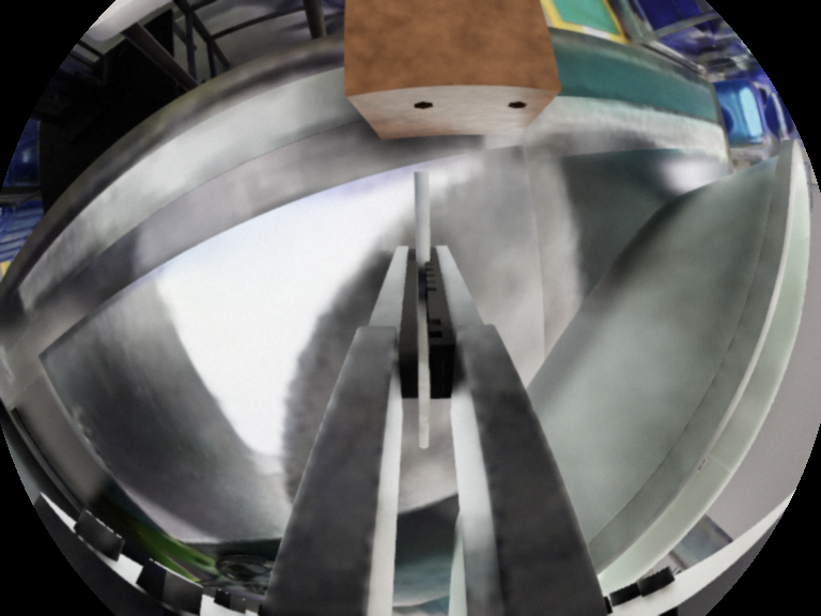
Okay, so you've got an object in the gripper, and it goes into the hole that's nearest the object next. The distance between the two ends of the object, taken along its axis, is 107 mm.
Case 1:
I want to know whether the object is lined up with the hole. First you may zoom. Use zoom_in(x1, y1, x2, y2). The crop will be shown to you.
zoom_in(310, 70, 530, 290)
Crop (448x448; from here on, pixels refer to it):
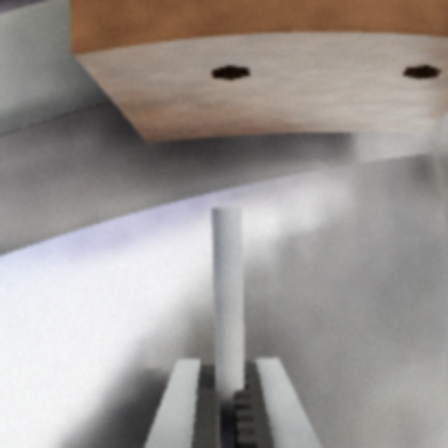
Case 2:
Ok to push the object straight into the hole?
Not yet. Tilt the object's tail end 2 degrees right and 10 degrees towards the camera, pivoting on its leading end. Shift the object 2 mm right and 2 mm towards the camera. Then slide it straight in.
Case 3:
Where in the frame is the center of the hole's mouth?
(230, 73)
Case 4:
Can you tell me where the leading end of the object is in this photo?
(226, 207)
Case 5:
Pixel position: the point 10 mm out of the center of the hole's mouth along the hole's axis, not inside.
(235, 142)
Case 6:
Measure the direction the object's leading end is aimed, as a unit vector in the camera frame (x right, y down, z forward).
[-0.03, -0.89, -0.45]
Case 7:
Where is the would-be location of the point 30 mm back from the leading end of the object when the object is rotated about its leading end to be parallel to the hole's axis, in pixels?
(238, 434)
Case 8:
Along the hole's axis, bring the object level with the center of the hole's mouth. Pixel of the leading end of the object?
(218, 78)
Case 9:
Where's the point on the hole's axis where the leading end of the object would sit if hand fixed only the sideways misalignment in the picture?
(239, 204)
